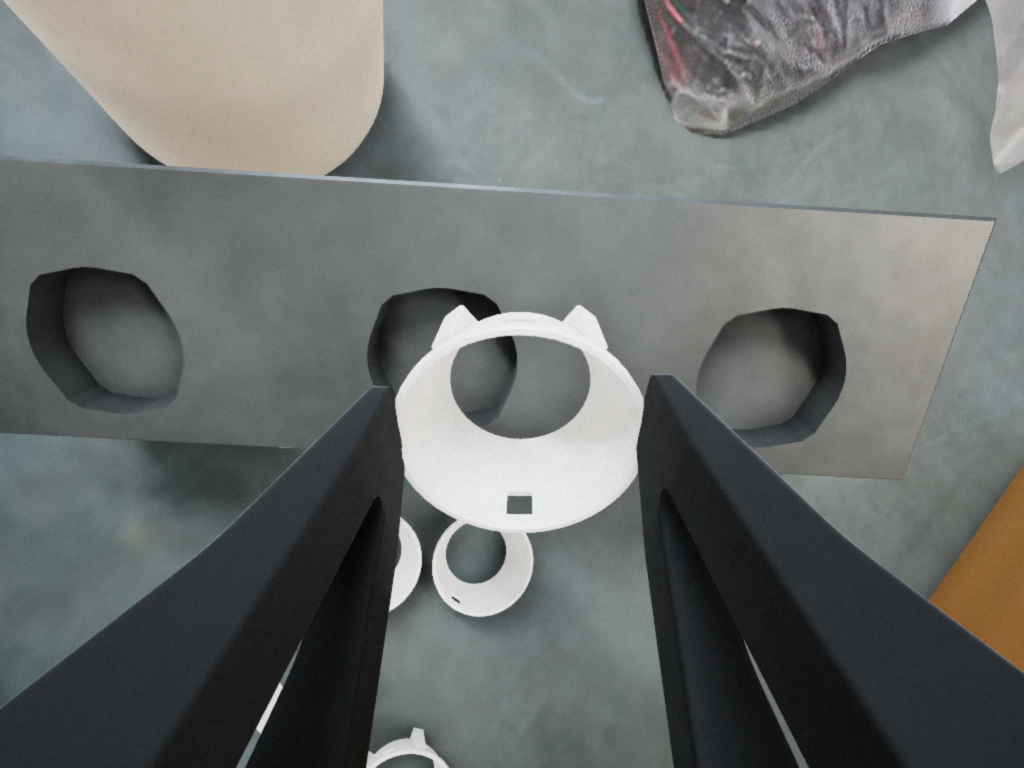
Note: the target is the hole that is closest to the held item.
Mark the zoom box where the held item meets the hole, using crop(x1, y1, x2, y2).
crop(320, 70, 790, 540)
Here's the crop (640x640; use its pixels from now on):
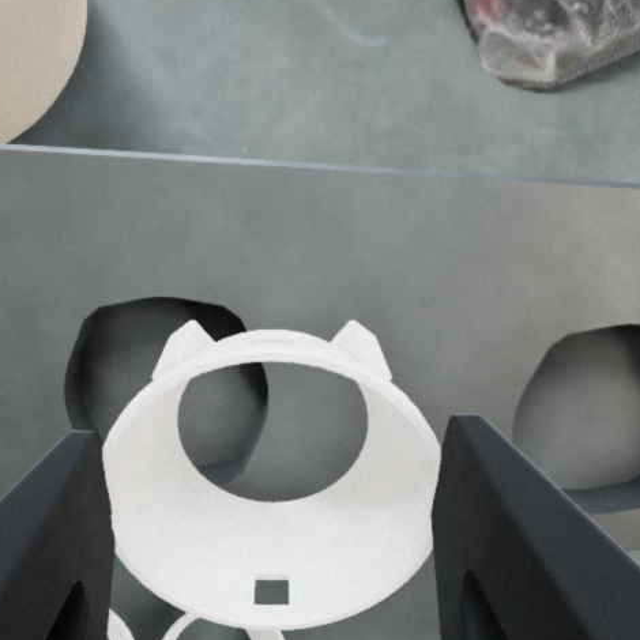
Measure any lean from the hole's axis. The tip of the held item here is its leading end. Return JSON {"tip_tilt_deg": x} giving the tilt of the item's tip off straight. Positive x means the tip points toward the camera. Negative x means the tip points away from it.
{"tip_tilt_deg": 11}
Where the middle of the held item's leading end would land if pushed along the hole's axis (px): (270, 366)
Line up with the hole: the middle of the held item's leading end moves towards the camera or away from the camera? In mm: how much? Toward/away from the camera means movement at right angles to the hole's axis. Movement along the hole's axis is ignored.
9.4 mm away
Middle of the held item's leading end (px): (272, 426)
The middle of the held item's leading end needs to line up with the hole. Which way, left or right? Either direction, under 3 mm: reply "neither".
Left
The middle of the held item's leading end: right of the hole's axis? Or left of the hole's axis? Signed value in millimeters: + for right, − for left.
+16.2
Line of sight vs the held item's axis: 31°
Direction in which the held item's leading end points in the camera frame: [0.02, -0.52, 0.85]
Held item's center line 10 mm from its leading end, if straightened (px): (273, 455)
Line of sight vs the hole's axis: 19°
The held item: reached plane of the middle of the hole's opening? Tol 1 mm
No
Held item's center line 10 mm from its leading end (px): (271, 470)
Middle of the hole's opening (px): (166, 398)
